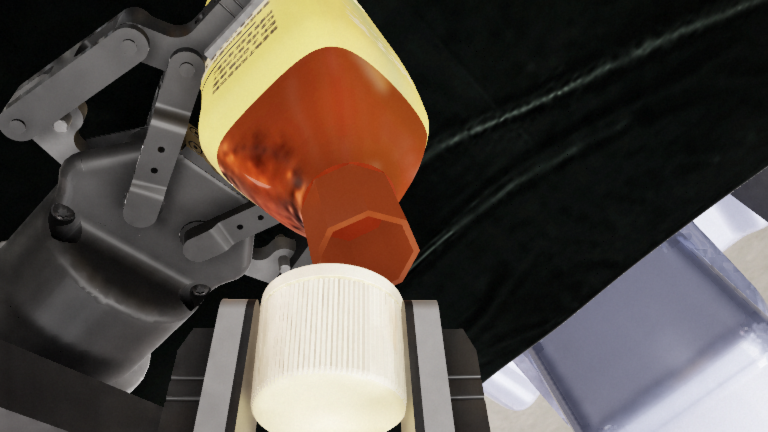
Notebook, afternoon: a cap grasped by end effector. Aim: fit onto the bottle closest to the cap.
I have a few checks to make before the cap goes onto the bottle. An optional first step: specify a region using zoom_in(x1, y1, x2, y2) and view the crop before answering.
zoom_in(220, 122, 530, 432)
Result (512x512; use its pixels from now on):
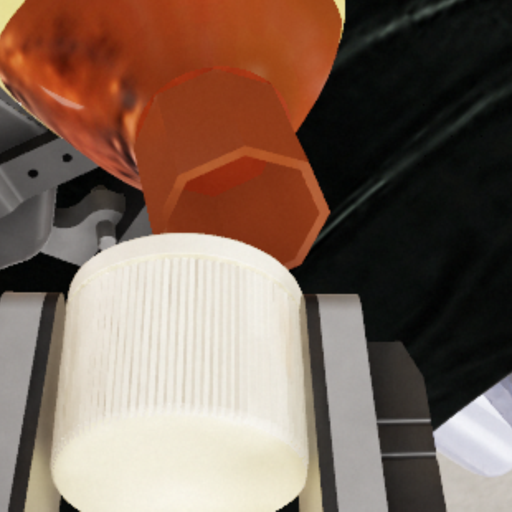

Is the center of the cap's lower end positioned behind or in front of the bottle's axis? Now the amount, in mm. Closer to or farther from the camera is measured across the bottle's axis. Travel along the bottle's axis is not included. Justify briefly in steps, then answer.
Leading end at [187, 302], bottle at [243, 222]
Gap along the axis ≈ 7.2 mm
Pushed straight on, it lands at [179, 267]
Its miss has a component of 23.8 px away from the viewer
Scale that way ≈ 5.62 px/mm
Offset = 23.8 / 5.62 = 4.2 mm
Answer: 4.2 mm behind

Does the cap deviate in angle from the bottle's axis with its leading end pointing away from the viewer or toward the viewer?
toward

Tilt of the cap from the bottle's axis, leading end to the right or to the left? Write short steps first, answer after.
Leading end at [187, 302]
20 mm back along its center line: [183, 441]
If it were straight, that would be at [217, 416]
The difference has a component of 41.2 px to the left
At about 8.64 px/mm, that's 41.2 / 8.64 = 4.8 mm
Its rear end leans asin(4.8 / 20) = 14° that way, so its leading end points to the right
Answer: right

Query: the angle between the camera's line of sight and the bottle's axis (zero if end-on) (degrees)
39

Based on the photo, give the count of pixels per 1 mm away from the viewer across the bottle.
5.7

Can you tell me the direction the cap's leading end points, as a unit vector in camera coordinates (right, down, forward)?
[-0.03, -0.72, 0.70]
